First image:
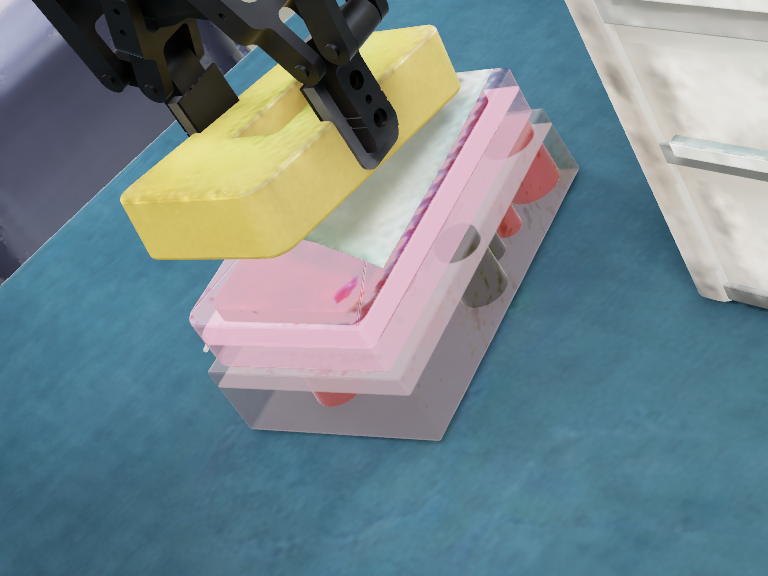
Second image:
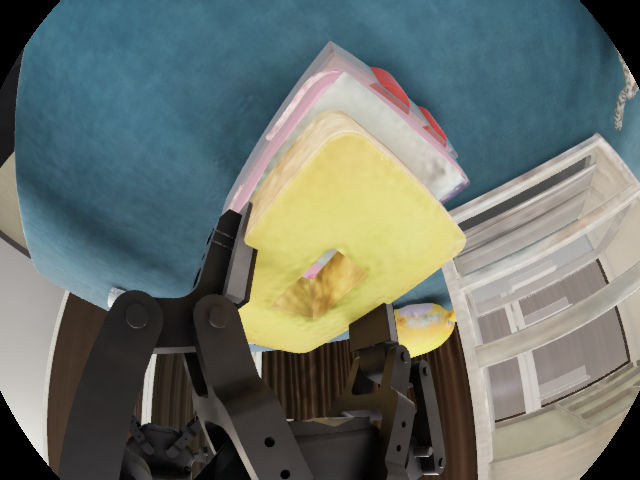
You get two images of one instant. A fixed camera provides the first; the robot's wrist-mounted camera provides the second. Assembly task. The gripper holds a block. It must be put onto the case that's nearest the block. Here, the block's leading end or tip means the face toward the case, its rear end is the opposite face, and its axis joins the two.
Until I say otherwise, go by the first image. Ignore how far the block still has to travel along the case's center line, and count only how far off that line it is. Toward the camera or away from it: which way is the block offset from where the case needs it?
Away
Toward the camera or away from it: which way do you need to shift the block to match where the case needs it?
Toward
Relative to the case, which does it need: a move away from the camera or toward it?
toward
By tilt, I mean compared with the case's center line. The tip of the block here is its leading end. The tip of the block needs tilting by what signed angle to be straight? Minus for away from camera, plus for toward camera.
-10°
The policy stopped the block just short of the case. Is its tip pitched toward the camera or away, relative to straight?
Its tip is pitched toward the camera.
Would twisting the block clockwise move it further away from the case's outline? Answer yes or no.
Yes
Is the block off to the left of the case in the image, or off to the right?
It's off to the left.
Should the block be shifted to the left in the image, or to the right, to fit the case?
It should be shifted to the right.
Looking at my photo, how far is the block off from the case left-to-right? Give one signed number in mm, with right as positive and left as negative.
-6.9 mm
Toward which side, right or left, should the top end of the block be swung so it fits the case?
left
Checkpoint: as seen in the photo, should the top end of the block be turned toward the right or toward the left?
left
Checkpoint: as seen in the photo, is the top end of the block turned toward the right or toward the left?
right
